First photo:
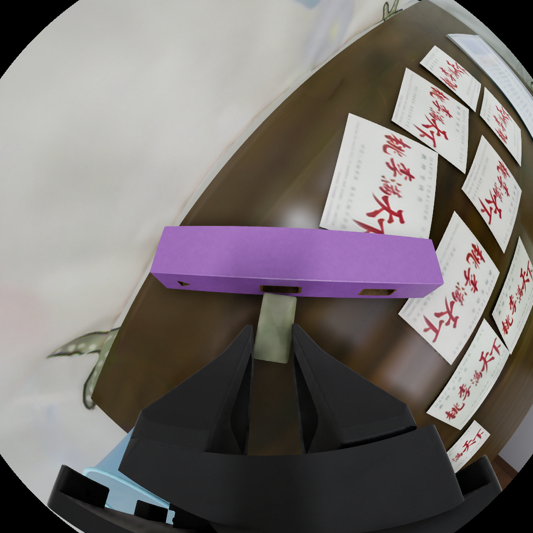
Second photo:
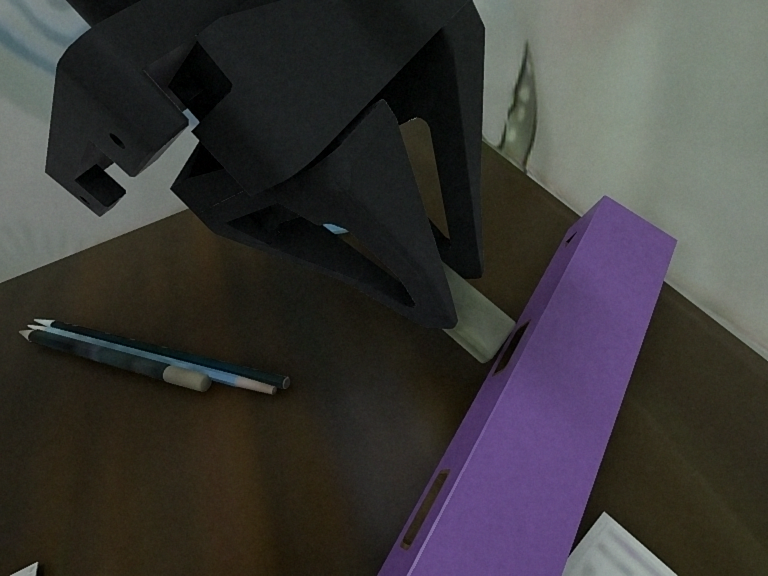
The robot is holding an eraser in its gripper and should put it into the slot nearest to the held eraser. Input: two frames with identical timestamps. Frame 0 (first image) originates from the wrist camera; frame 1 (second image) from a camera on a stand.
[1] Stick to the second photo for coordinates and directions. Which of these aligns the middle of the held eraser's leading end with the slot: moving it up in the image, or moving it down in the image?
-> up

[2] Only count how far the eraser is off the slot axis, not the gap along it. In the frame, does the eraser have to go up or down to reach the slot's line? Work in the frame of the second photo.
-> It has to go up in the frame.

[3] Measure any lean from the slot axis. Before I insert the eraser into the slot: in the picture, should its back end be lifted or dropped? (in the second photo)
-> Dropped

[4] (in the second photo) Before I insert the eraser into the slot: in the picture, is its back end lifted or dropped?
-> Lifted

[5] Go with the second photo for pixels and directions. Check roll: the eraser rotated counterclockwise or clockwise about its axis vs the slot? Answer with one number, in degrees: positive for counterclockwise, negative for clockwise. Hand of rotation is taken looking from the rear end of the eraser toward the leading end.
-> 0

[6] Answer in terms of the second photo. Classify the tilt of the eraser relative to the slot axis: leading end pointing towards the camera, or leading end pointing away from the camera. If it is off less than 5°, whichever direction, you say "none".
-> none

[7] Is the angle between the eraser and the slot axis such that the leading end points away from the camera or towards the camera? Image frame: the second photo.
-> towards

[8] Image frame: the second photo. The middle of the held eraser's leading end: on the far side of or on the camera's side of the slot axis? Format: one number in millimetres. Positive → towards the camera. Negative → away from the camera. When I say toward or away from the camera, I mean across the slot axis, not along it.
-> -2
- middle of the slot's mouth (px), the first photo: (280, 289)
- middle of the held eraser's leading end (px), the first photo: (280, 296)
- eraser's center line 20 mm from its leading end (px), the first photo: (274, 331)
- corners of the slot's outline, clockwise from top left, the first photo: (261, 285), (299, 287), (298, 293), (262, 291)
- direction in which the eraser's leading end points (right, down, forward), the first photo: [0.17, -0.87, 0.46]
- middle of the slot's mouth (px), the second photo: (511, 347)
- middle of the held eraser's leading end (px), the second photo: (500, 344)
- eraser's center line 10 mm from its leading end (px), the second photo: (478, 325)
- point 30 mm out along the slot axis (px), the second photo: (438, 296)
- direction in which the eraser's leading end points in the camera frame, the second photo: [0.75, 0.65, -0.15]
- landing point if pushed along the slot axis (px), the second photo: (508, 349)
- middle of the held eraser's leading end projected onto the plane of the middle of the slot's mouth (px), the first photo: (280, 290)

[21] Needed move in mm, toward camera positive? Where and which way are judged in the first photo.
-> 2 mm

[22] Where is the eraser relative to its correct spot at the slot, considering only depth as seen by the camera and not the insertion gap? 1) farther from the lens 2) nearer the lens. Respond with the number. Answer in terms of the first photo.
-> 1
